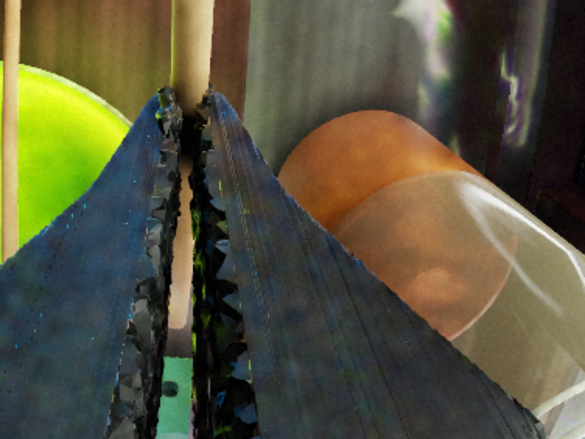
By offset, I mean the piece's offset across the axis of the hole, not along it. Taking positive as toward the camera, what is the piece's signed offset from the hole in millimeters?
+3.0 mm
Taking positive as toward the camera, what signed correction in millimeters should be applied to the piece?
-3.0 mm
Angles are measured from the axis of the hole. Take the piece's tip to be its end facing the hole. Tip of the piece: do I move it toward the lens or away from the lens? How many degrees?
Toward the lens, 8.1°
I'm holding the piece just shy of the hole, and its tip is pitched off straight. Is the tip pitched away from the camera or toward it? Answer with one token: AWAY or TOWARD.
AWAY
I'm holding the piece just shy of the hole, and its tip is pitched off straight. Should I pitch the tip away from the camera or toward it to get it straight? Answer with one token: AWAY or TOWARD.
TOWARD
